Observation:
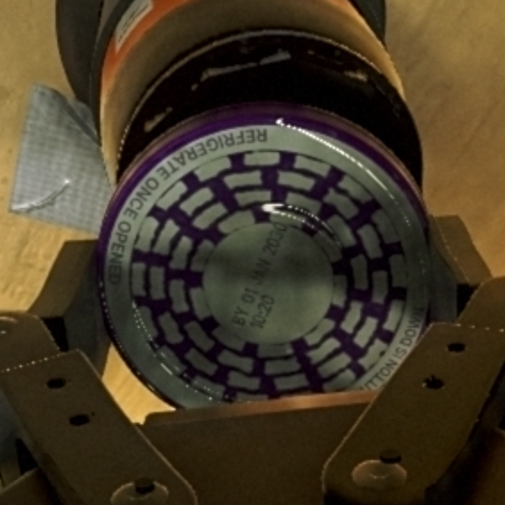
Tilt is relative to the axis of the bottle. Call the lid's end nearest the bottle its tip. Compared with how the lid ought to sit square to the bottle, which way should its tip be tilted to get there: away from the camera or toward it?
Toward it
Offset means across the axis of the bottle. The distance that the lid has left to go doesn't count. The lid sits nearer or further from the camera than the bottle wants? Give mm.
Further, 8.8 mm.
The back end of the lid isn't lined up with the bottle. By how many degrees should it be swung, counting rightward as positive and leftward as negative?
+4°
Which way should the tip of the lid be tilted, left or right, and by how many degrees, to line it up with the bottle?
Left, 4 degrees
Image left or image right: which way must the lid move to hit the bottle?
Image right
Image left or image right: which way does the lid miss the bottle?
Image left
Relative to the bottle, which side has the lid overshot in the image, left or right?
Left
